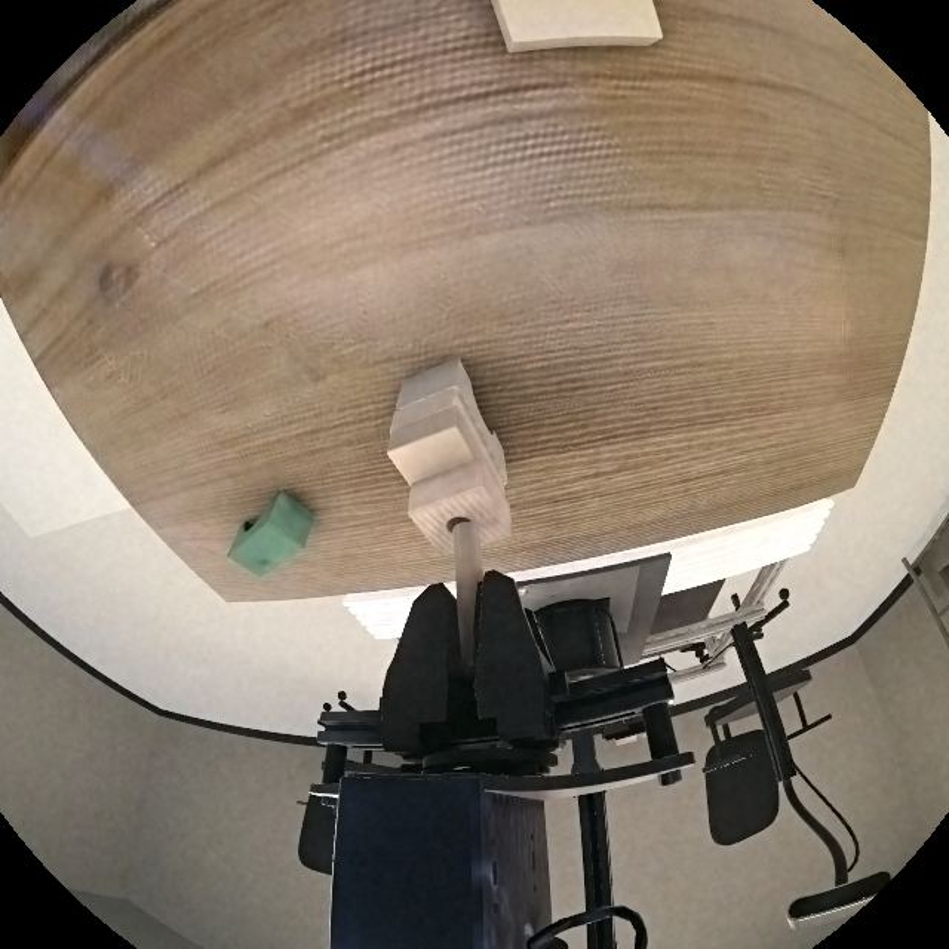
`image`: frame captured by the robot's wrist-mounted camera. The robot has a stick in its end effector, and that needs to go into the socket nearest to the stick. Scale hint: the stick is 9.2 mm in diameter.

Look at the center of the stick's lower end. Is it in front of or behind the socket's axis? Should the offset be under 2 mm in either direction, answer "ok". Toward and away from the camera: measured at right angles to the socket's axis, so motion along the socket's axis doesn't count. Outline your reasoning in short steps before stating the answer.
Leading end at [465, 528], socket at [459, 526]
Gap along the axis ≈ 6.2 mm
Pushed straight in, it lands at [465, 516]
Its miss has a component of 10.3 px toward the viewer
Scale that way ≈ 1.83 px/mm
Offset = 10.3 / 1.83 = 5.6 mm
Final answer: In front
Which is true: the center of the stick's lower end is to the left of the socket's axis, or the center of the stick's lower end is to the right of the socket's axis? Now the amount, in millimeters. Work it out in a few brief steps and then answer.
Leading end at [465, 528], socket at [459, 526]
Gap along the axis ≈ 6.2 mm
Pushed straight in, it lands at [465, 516]
Its miss has a component of 6.1 px to the right
Scale that way ≈ 2.73 px/mm
Offset = 6.1 / 2.73 = 2.2 mm
Final answer: 2.2 mm right
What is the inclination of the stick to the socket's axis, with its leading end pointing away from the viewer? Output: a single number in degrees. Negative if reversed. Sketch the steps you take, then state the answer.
If it were straight, the stick would be seen about 49° from end-on
It's seen about 56° from end-on
Its back end leans 56 - 49 = 7° away from the viewer, so its leading end points toward the viewer
Final answer: -7
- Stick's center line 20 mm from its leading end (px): [469, 579]
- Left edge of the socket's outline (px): [446, 526]
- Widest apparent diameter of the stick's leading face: 26 px
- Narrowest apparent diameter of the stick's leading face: 15 px
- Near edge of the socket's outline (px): [459, 517]
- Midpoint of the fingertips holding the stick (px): [474, 596]
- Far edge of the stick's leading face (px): [465, 536]
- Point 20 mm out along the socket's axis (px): [459, 570]
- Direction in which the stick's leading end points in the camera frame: [-0.08, -0.74, 0.67]
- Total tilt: 7 degrees
